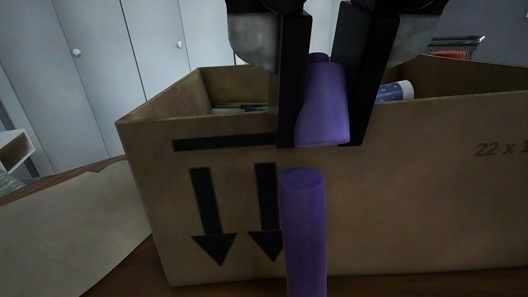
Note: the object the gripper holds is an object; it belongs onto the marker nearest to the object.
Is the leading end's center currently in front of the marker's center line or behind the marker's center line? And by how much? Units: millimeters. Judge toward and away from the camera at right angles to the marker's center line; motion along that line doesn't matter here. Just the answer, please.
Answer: in front, 7.1 mm
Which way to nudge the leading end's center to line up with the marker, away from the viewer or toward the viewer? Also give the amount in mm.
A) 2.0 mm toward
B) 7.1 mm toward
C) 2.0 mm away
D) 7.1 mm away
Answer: D
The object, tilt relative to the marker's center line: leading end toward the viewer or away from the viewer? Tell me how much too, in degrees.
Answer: toward, 28 degrees
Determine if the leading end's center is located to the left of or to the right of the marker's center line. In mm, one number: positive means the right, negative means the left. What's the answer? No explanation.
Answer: 6.5
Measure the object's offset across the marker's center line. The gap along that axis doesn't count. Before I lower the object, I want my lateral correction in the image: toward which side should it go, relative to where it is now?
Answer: The left.
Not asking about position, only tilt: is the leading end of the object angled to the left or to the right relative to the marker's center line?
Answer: right
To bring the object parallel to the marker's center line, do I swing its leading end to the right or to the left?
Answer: left
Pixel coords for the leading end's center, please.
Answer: [321, 144]
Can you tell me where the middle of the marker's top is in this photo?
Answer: [300, 177]
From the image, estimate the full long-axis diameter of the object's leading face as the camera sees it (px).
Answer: 56 px
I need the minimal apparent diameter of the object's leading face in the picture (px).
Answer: 4 px
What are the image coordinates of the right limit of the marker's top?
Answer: [324, 177]
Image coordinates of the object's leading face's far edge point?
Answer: [321, 146]
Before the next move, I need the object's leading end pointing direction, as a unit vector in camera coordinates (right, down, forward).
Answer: [0.07, 1.00, -0.07]
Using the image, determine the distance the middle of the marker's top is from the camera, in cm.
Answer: 9.1 cm
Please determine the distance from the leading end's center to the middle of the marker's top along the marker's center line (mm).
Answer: 15.3 mm
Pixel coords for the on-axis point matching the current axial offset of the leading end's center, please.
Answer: [299, 136]
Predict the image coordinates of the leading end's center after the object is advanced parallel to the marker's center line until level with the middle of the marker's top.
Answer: [321, 188]
